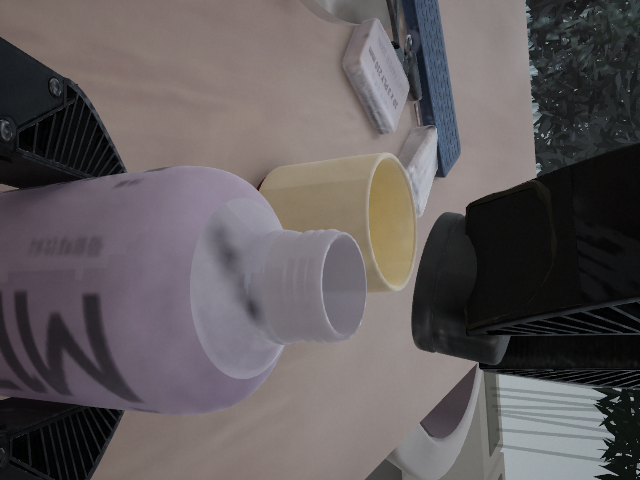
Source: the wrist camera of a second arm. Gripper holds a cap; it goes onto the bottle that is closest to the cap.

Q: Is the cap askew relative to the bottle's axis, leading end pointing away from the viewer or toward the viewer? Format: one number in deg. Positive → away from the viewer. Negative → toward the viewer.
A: -4

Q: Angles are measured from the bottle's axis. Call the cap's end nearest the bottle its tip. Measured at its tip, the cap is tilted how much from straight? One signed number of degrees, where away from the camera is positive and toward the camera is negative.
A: -4°

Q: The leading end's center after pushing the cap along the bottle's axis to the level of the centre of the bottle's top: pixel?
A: x=360, y=281

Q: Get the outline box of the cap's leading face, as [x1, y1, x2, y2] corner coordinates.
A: [410, 211, 452, 349]

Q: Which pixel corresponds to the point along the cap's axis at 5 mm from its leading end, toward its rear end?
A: x=455, y=284

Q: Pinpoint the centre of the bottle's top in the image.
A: x=345, y=285

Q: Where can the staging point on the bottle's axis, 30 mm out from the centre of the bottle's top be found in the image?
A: x=482, y=284

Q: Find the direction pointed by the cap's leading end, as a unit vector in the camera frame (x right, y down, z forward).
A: [-0.89, -0.18, 0.42]

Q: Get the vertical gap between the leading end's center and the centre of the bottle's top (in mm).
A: 17 mm

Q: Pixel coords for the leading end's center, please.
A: x=433, y=280

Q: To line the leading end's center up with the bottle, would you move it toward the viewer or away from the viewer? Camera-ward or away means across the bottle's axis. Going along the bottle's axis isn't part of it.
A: Toward
